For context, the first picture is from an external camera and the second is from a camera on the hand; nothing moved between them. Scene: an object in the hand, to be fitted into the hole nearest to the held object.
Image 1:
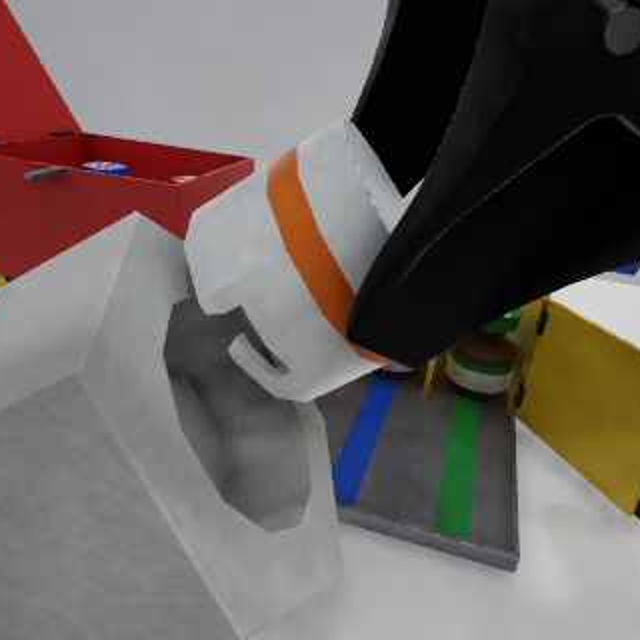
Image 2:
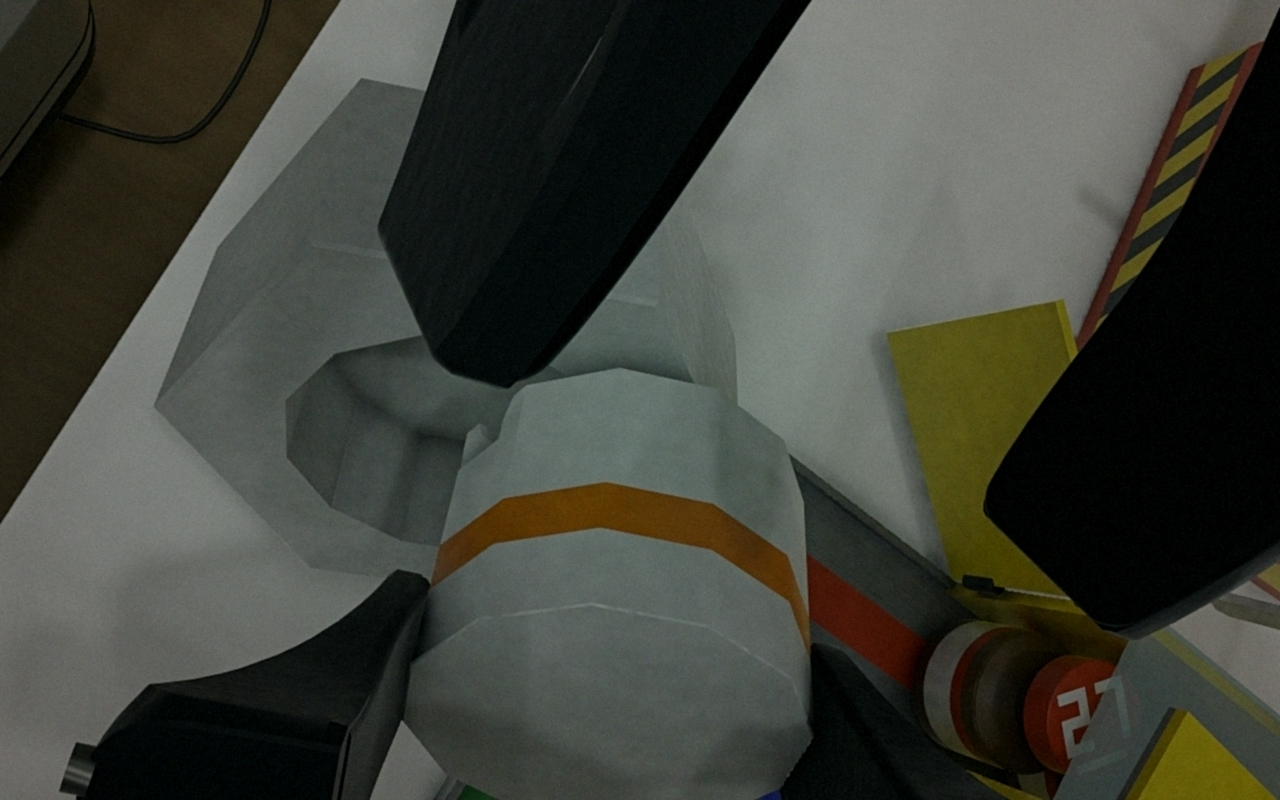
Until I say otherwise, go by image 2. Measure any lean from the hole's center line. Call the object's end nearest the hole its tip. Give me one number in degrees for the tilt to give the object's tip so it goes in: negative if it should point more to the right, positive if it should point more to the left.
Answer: +3°
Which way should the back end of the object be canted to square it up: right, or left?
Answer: It should be canted right.
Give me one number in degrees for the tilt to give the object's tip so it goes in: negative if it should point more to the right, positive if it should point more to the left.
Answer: +3°
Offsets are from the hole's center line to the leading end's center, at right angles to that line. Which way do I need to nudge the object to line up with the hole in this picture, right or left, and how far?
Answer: Left, 32.4 mm
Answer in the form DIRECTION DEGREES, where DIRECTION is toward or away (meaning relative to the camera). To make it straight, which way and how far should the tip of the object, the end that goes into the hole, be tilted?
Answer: toward 5
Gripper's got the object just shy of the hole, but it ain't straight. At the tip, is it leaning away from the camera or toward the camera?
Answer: Away
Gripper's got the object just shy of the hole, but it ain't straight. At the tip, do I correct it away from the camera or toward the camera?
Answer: Toward
